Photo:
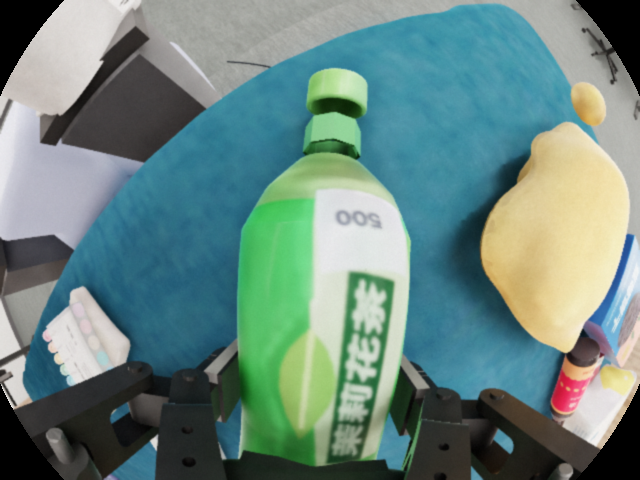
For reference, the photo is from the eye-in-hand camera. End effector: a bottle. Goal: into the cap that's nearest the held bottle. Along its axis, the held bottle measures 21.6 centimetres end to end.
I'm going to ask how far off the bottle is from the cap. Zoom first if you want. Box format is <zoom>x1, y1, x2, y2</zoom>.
<zoom>230, 50, 500, 320</zoom>
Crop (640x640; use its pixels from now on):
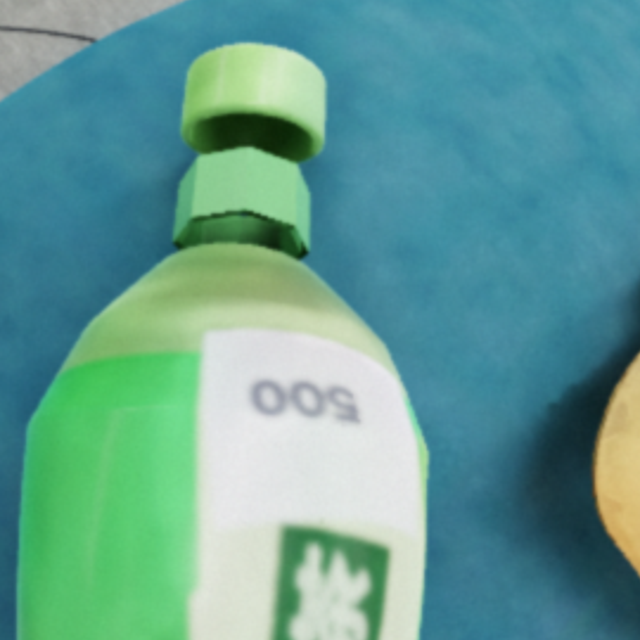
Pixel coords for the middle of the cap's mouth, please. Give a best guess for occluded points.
x=252, y=141
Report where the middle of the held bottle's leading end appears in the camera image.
x=244, y=186
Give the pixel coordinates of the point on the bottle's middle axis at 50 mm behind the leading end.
x=227, y=432
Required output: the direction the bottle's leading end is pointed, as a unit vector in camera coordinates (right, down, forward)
[0.08, -0.98, 0.16]
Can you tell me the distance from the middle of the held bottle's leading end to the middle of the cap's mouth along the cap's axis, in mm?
13.1 mm
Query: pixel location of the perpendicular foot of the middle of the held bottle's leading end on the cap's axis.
x=247, y=196
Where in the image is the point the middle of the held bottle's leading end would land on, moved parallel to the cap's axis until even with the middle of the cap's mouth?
x=249, y=129
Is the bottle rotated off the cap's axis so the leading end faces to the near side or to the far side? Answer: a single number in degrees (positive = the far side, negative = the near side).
15.3
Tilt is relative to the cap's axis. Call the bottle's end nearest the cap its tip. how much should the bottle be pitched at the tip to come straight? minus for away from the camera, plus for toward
+15.3°
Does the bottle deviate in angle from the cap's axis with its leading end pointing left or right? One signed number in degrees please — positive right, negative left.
-1.1
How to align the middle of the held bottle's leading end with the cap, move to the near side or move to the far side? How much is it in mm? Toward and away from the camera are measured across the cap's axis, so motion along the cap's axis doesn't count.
far side, 5.7 mm
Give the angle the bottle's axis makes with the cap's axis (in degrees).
15.3 degrees
